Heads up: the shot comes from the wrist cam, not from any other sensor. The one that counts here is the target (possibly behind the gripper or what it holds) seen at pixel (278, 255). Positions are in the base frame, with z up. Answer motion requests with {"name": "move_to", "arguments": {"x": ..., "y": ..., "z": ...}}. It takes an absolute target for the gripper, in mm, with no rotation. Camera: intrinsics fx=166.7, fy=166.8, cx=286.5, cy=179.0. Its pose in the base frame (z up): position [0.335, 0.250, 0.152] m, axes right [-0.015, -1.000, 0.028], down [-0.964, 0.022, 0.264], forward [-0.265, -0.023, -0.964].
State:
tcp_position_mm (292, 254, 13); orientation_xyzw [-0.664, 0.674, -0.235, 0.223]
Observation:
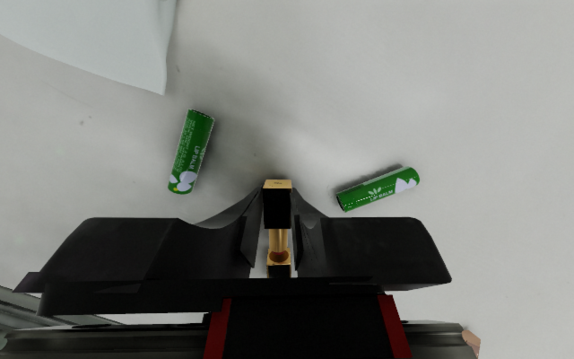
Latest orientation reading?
[-0.664, 0.674, -0.235, 0.223]
